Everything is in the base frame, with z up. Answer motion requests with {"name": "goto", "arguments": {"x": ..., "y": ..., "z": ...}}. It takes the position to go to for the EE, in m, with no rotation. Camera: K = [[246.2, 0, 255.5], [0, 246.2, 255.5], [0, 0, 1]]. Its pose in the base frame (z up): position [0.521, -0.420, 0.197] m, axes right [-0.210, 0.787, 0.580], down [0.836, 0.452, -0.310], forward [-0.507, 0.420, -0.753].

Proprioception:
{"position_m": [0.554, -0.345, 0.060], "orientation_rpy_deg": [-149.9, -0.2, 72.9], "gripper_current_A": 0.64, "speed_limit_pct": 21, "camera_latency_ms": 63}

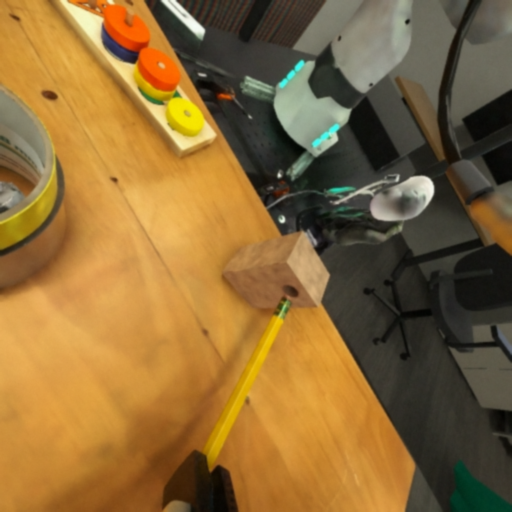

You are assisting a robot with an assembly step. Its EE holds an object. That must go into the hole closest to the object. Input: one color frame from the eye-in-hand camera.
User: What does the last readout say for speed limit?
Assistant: 21%
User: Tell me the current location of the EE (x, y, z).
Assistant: [0.554, -0.345, 0.060]
